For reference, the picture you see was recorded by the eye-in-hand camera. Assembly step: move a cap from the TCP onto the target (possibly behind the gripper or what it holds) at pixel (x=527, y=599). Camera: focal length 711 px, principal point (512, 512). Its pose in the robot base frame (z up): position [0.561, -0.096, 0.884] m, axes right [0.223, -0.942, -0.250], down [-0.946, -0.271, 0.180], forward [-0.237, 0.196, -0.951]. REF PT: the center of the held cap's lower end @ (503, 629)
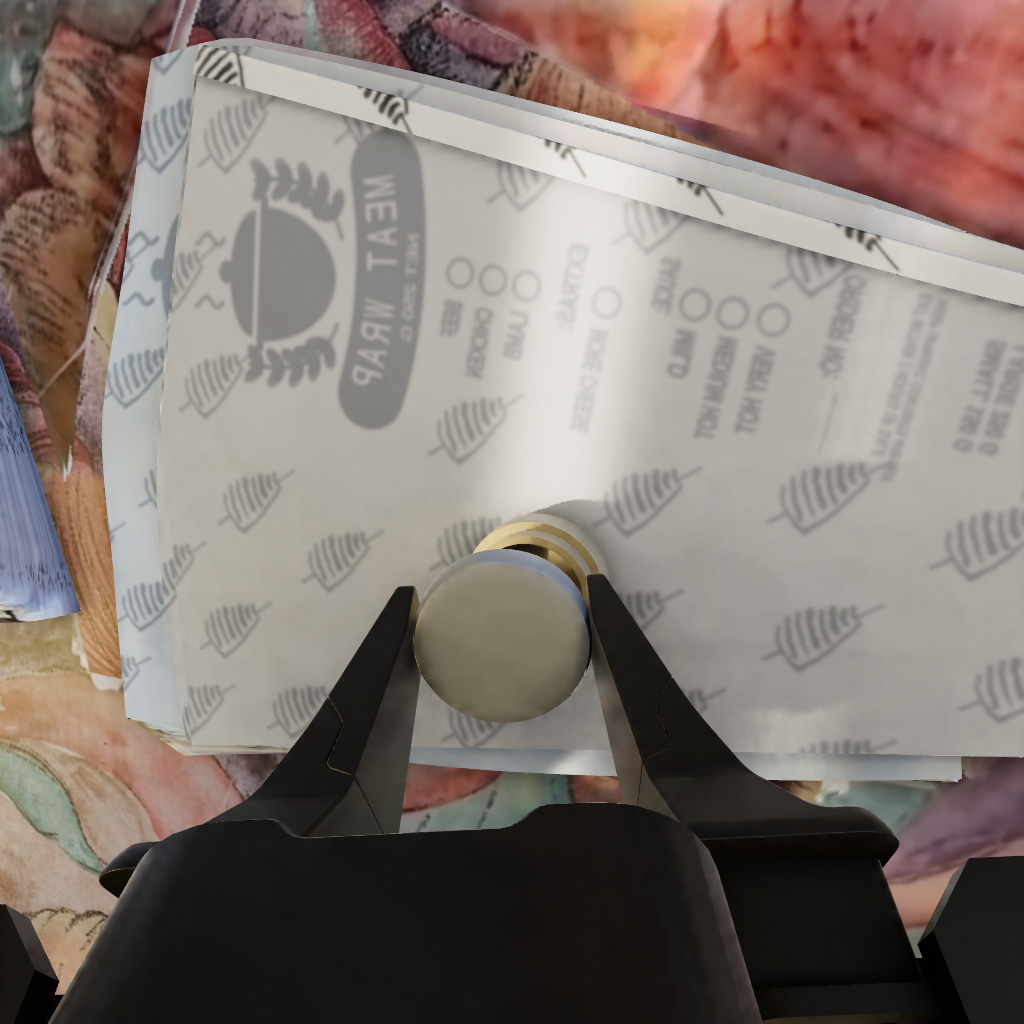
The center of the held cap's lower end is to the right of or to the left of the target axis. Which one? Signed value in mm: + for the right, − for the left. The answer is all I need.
0.3

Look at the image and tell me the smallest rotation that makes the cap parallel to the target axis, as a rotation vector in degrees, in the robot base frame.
[-13, 3, 0]

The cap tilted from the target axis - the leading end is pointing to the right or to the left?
left

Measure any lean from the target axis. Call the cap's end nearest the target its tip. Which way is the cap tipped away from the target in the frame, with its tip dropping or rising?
rising

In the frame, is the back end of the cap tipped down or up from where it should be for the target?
down

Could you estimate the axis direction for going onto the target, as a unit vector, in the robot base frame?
[0.00, 0.00, -1.00]

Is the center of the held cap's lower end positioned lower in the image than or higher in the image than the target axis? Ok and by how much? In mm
higher, 0.4 mm

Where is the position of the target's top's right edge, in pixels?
(592, 604)

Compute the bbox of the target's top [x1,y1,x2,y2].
[465, 535, 591, 660]

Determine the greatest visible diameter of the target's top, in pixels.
130 px

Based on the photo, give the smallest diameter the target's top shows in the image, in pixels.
120 px

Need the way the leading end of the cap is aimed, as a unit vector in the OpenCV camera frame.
[0.05, -0.29, 0.96]

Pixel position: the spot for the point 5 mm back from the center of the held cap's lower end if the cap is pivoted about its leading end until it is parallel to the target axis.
(497, 637)

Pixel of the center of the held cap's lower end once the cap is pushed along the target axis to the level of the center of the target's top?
(528, 597)

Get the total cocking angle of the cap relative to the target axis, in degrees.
13°
